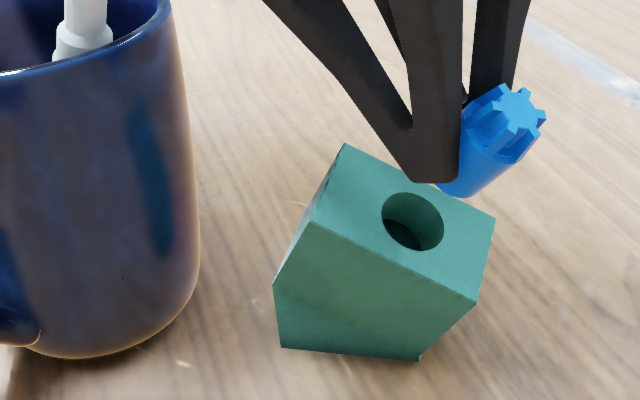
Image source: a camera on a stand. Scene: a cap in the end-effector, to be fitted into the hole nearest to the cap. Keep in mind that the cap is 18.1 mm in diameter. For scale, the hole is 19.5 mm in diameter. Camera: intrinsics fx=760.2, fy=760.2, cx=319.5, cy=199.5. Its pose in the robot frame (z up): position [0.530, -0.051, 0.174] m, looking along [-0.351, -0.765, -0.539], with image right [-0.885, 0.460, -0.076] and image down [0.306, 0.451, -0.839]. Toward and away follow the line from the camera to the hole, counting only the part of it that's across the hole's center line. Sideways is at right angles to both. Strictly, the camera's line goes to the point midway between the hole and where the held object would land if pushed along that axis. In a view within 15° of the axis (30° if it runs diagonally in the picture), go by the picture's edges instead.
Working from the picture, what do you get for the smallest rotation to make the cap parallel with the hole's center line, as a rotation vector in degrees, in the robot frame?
[8, 1, 1]
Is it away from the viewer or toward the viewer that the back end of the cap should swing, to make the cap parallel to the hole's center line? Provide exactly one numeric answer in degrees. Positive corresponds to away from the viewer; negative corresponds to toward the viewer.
3
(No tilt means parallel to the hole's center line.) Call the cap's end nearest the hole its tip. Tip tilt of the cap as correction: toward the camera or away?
As correction, the tip should be tilted 3° toward the camera.
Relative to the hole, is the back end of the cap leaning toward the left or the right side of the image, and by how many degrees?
Toward the right side, 7 degrees
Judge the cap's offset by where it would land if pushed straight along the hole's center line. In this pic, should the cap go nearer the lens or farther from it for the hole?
Nearer
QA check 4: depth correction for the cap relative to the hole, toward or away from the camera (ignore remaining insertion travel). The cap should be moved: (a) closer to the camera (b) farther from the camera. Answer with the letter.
a
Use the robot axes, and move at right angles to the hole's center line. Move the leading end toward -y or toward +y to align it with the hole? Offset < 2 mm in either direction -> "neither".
neither
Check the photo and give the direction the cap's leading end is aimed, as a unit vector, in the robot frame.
[0.18, -0.61, -0.77]
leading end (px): [453, 168]
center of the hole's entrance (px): [413, 220]
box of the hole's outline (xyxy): [381, 192, 444, 250]
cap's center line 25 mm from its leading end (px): [510, 118]
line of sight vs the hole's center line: 41°
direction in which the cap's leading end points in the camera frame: [-0.38, 0.43, 0.82]
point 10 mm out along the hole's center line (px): [428, 202]
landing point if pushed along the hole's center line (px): [413, 218]
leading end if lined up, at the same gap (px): [453, 170]
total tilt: 8°
